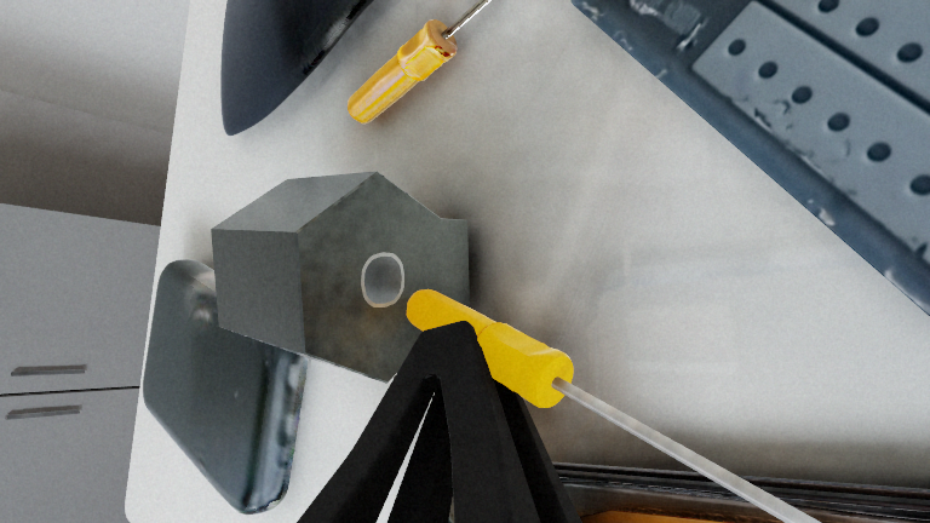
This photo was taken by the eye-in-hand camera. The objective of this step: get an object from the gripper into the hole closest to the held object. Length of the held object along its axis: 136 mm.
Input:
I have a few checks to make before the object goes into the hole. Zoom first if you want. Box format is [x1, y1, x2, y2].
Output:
[320, 180, 580, 440]
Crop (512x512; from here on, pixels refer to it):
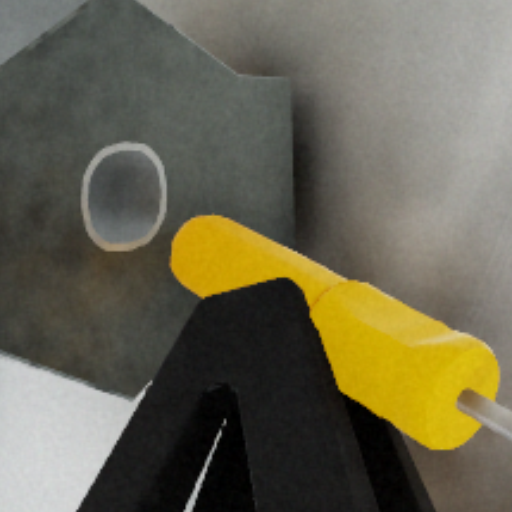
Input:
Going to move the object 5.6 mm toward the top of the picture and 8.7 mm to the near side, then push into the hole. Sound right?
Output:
No. Tilt the object's back end 13° toward the top of the picture and 4° to the far side, pivoting on its leading end. Then make that move, and slide it straight in.
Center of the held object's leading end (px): [195, 246]
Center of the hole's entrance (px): [125, 196]
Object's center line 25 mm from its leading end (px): [308, 310]
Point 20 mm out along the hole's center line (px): [222, 209]
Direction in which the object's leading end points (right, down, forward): [-0.64, -0.27, 0.72]
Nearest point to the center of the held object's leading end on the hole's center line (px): [156, 200]
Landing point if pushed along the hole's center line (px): [164, 241]
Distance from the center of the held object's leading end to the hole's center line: 10.4 mm
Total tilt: 14°
